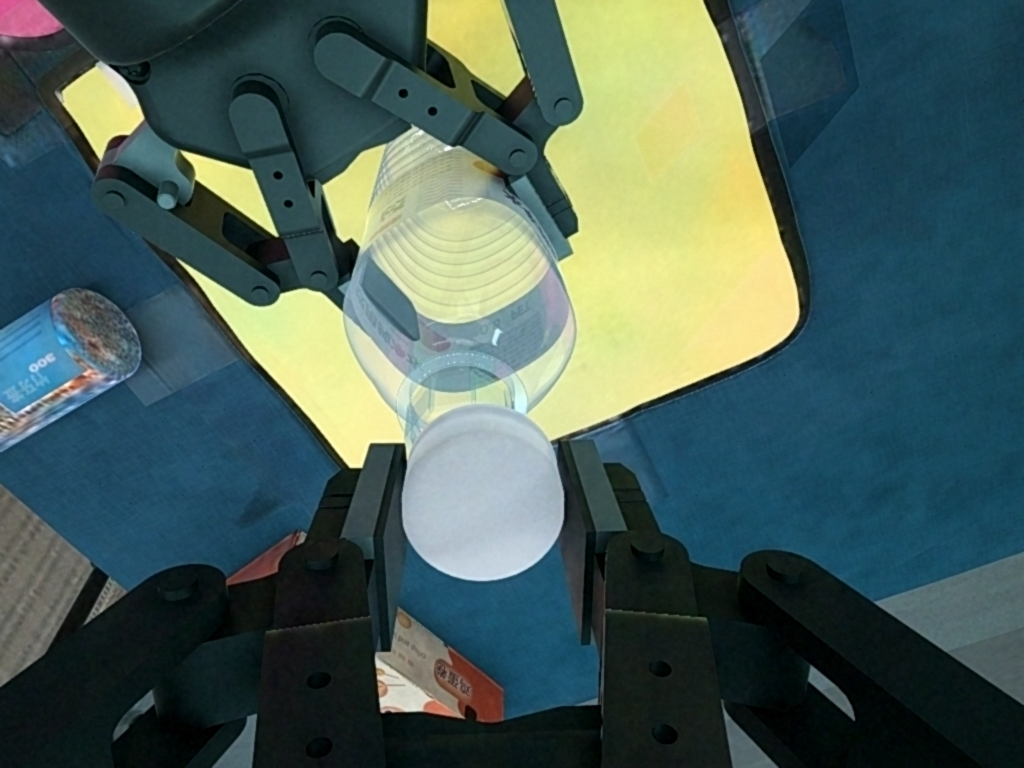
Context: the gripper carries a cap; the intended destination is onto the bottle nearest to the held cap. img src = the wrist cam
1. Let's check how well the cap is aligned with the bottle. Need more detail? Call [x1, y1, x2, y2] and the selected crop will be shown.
[320, 380, 580, 640]
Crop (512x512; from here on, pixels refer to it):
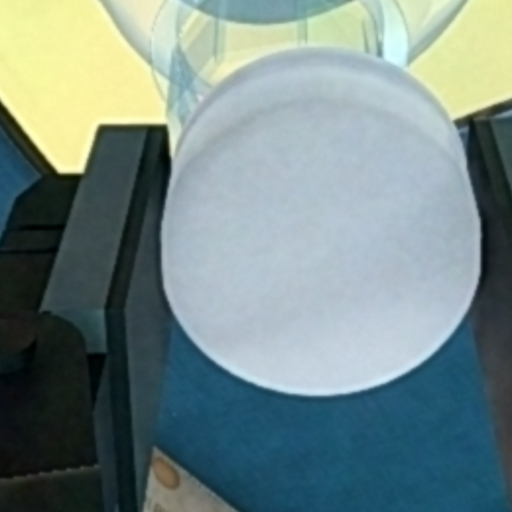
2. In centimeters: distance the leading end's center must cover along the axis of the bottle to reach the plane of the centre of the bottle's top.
1.16 cm
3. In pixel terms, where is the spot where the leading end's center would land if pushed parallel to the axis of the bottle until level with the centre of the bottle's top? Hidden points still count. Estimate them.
(317, 119)
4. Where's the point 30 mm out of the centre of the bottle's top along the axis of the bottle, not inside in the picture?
(281, 322)
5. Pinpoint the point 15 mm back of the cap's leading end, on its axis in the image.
(321, 251)
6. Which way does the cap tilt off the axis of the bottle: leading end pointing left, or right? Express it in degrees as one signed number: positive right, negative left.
0.3
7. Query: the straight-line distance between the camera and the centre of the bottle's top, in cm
17.1 cm
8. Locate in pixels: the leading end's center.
(319, 184)
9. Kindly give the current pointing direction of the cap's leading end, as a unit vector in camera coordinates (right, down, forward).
[-0.05, -0.32, 0.95]
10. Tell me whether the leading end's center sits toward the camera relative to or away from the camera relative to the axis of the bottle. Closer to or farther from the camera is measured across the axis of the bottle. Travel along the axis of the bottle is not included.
toward
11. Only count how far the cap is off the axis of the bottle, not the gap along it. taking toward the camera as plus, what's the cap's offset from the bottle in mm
+2.0 mm
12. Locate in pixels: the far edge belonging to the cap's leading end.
(320, 315)
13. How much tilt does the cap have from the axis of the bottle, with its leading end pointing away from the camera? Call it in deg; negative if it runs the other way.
14.4
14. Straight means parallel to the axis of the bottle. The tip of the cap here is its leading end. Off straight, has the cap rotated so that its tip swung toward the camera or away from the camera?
Away from the camera
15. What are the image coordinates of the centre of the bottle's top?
(282, 133)
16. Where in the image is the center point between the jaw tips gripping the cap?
(320, 232)
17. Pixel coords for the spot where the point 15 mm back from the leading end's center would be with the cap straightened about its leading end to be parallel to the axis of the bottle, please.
(322, 282)
